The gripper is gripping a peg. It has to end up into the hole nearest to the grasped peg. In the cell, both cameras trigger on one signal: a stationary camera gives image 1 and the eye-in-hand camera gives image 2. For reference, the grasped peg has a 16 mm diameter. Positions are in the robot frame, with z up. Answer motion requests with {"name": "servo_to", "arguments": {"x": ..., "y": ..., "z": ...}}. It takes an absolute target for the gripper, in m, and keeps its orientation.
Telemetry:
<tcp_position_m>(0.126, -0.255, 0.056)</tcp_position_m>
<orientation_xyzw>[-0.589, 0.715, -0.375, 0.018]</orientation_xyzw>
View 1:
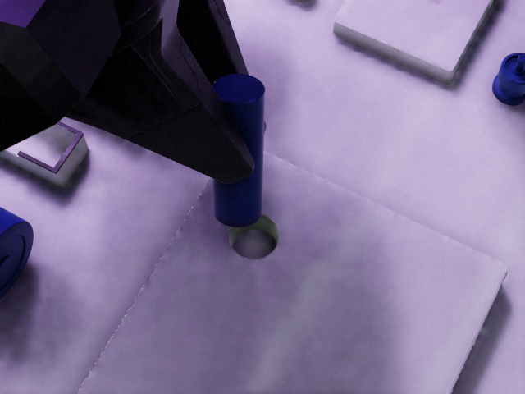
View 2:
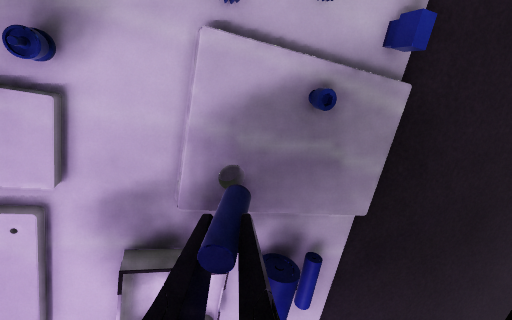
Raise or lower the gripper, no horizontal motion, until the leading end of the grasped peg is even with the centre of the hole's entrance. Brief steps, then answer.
Now at (0.126, -0.255, 0.056)
Move by (0.000, 0.000, -0.016)
x: 0.126 + 0.000 = 0.126
y: -0.255 + 0.000 = -0.255
z: 0.056 - 0.016 = 0.040
Answer: {"name": "servo_to", "arguments": {"x": 0.126, "y": -0.255, "z": 0.040}}
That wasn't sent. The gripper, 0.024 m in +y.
{"name": "servo_to", "arguments": {"x": 0.126, "y": -0.231, "z": 0.056}}
